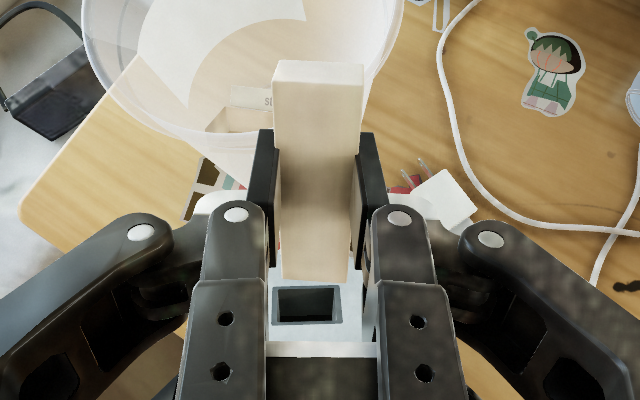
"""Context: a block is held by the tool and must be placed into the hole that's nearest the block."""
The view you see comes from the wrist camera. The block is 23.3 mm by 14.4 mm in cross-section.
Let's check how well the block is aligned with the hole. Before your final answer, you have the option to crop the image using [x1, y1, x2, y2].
[170, 70, 500, 400]
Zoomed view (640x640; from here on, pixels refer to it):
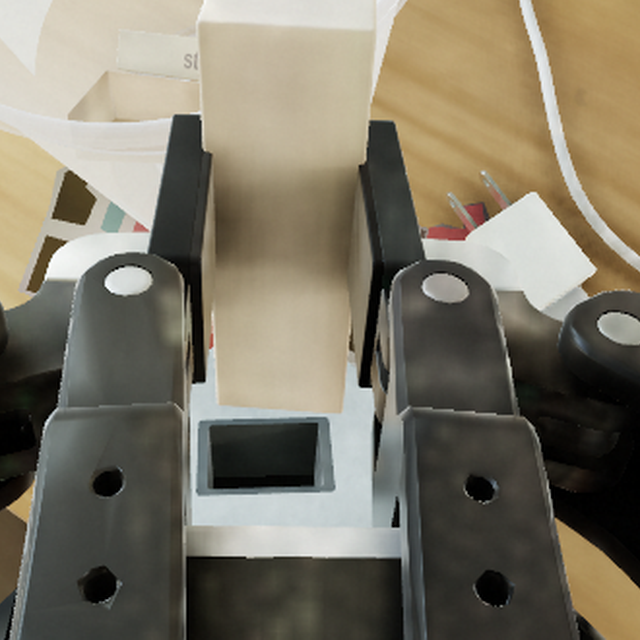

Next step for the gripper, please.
Tilt the block's back end 7 degrees towards the camera, pivoting on its leading end. Twist it 7 degrees counterclockwise, as seen from its back end. Shift the block 3 mm left and 1 mm towards the camera. Then slide it straight in.

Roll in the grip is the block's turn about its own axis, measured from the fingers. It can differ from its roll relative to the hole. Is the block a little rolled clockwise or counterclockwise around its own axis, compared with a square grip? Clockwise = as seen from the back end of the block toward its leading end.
clockwise

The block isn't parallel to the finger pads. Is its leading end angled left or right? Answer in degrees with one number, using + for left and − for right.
-1

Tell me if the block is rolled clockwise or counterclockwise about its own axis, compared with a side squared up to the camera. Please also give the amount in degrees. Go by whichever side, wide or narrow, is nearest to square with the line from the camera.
4 degrees clockwise

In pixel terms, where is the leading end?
[282, 382]

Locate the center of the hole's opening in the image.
[264, 454]

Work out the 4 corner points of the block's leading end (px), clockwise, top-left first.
[226, 350], [344, 358], [342, 415], [216, 406]

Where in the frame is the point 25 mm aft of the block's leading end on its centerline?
[284, 283]

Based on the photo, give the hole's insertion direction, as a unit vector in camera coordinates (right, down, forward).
[-0.03, 0.69, 0.72]

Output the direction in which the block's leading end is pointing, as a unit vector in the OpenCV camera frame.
[-0.02, 0.77, 0.63]

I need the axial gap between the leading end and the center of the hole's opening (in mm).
26

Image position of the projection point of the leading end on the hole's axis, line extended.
[265, 384]

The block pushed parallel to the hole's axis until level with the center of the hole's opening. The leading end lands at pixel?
[280, 452]

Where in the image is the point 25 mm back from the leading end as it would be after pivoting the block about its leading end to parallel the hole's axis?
[285, 296]

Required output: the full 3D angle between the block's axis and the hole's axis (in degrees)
7
